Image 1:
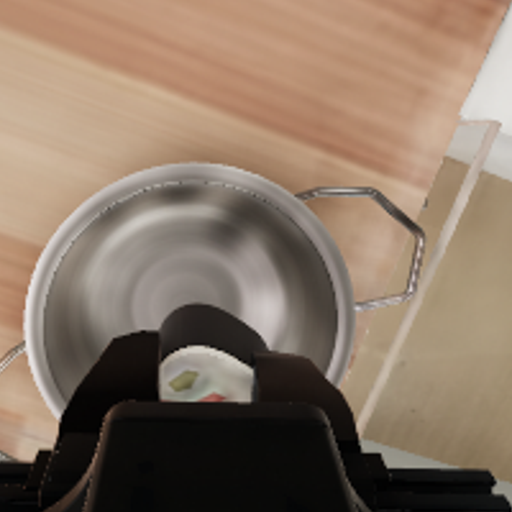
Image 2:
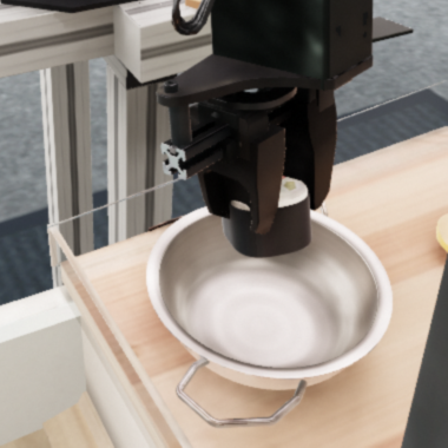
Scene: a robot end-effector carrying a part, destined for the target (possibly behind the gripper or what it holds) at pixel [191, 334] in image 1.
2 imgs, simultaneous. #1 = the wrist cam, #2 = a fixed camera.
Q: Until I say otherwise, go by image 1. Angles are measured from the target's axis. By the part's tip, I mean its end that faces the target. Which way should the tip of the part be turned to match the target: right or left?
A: Left

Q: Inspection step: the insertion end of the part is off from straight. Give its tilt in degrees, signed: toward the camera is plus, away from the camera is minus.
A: 12°

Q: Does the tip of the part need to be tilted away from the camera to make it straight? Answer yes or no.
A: yes
